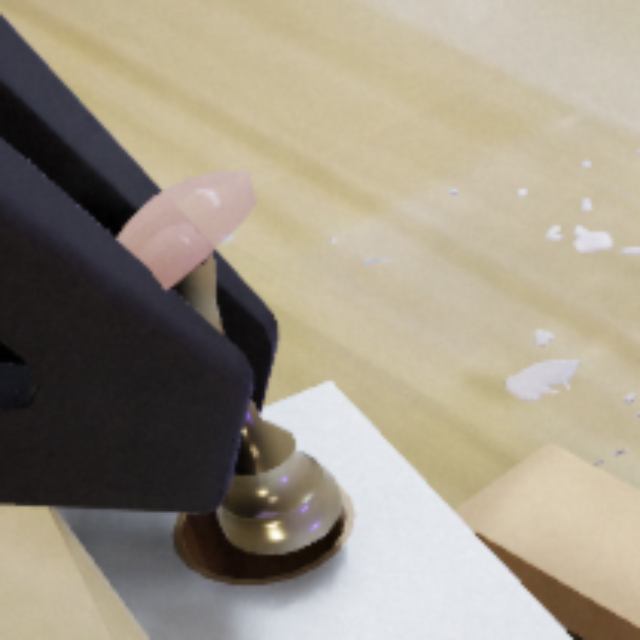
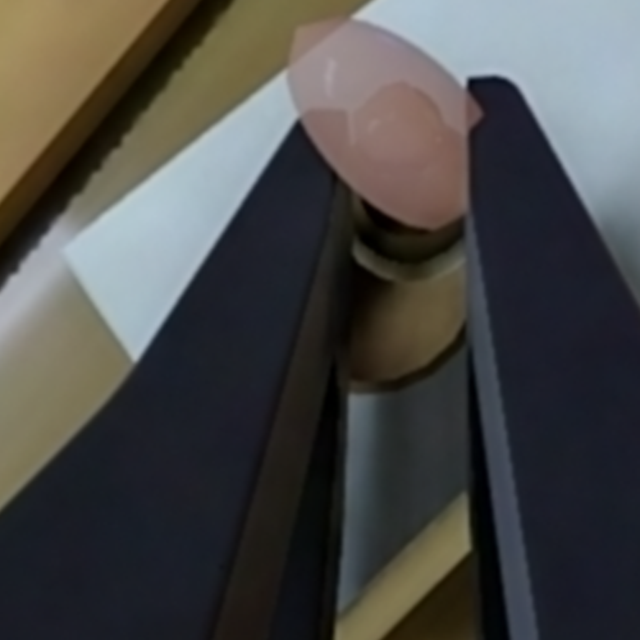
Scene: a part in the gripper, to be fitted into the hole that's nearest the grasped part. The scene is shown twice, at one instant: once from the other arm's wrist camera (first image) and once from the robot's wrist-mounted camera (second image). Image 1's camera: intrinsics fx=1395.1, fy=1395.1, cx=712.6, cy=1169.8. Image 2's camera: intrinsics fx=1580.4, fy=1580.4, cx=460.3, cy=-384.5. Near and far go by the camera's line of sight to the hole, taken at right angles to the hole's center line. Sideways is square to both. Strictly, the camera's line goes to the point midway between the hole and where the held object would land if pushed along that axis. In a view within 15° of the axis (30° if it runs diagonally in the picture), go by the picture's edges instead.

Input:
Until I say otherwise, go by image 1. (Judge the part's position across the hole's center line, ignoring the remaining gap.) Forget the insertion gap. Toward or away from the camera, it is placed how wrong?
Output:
Too much toward the camera

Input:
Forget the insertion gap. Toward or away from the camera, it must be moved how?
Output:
Away from the camera

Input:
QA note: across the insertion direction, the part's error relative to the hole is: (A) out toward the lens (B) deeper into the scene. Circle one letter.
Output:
A

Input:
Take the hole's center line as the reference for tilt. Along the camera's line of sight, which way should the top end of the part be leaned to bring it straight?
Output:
Toward the camera

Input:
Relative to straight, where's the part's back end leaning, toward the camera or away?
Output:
It's leaning away from the camera.

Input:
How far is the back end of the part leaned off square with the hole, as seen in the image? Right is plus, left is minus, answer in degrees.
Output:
-5°

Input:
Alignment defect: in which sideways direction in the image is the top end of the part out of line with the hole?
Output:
Left

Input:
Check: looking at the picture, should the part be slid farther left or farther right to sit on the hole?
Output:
Farther left
